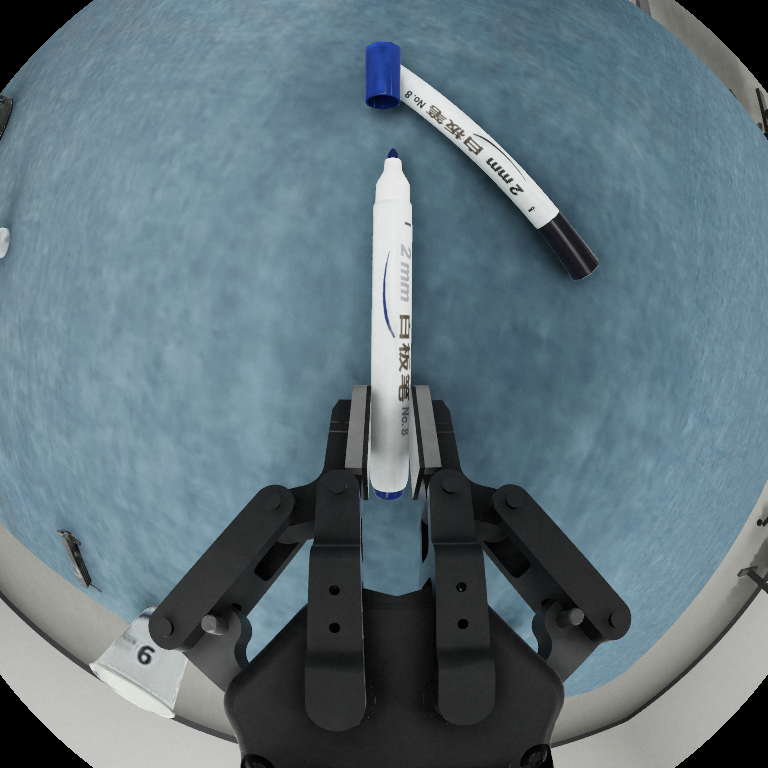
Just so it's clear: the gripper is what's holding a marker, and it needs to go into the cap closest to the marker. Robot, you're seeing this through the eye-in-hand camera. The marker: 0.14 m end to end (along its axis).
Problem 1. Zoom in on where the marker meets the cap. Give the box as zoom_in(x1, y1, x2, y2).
zoom_in(290, 80, 450, 240)
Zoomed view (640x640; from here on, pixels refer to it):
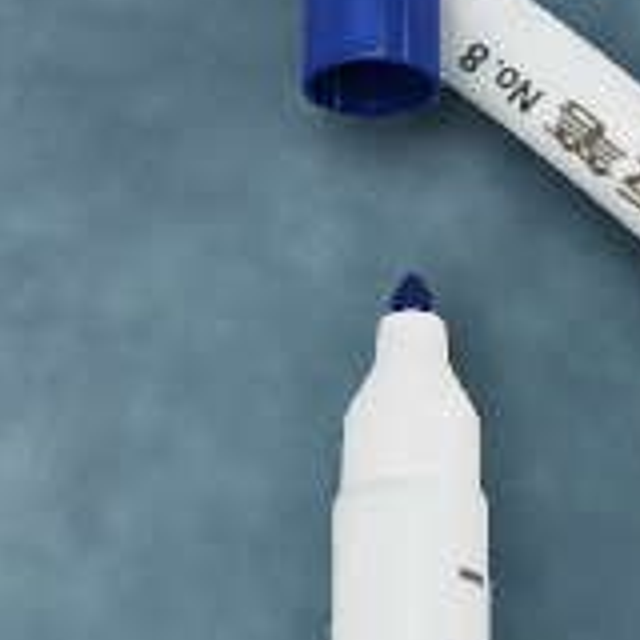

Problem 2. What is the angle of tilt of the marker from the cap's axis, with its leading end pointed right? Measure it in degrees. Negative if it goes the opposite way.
0

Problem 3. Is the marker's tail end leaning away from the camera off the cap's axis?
no

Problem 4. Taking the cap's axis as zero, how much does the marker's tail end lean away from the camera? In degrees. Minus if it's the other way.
-10

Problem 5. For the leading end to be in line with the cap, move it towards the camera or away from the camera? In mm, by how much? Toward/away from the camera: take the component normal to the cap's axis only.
2 mm away

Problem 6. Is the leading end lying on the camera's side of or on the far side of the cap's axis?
camera's side

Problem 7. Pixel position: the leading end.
(412, 277)

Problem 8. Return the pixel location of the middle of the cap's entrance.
(371, 88)

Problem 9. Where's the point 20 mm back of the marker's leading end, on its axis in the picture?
(411, 447)

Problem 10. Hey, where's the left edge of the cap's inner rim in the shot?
(308, 89)

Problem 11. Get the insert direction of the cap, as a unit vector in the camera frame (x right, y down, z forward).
[0.01, -0.94, -0.33]

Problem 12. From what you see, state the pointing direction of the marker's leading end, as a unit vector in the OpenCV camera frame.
[0.01, -0.99, -0.16]

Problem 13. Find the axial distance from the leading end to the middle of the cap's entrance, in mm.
24

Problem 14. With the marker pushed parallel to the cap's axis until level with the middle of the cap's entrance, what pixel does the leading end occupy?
(412, 79)

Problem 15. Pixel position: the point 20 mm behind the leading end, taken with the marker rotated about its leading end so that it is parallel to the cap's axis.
(411, 458)

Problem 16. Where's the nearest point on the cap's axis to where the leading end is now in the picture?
(369, 284)
